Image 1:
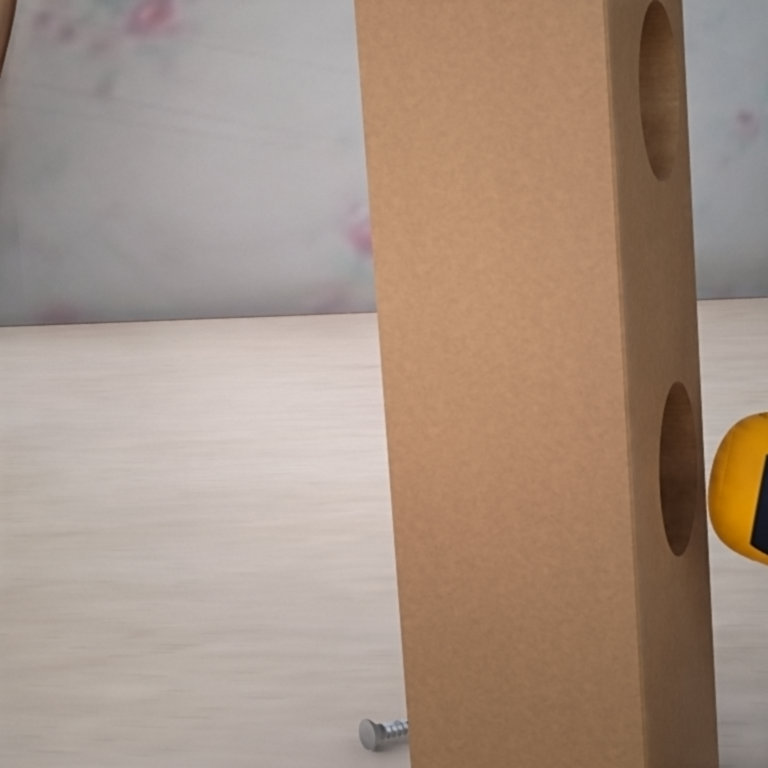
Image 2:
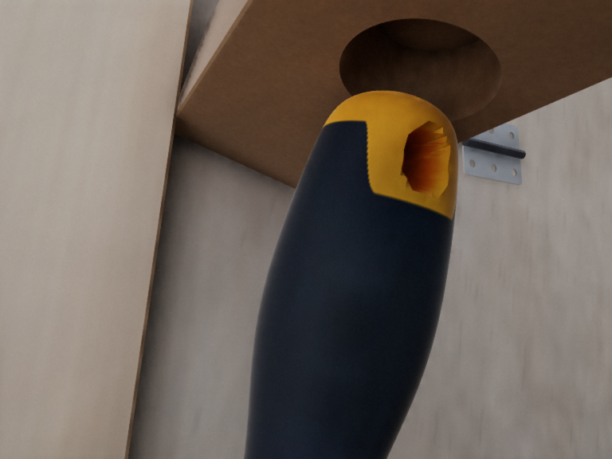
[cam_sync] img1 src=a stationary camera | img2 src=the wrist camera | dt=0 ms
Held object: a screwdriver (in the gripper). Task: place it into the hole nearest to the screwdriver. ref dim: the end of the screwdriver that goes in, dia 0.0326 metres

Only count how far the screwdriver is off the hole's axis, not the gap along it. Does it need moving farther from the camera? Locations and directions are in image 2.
Yes.

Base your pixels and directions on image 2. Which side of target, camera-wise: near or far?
Near.

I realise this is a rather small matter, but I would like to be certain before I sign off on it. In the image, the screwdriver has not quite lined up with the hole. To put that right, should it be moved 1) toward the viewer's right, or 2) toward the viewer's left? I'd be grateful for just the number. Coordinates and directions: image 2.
1

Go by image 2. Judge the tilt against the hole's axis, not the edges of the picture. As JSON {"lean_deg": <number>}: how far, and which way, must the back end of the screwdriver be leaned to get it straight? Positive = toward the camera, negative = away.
{"lean_deg": 14}

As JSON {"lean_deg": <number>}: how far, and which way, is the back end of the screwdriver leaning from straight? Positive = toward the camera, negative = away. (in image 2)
{"lean_deg": -14}

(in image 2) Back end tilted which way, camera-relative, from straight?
Away from the camera.
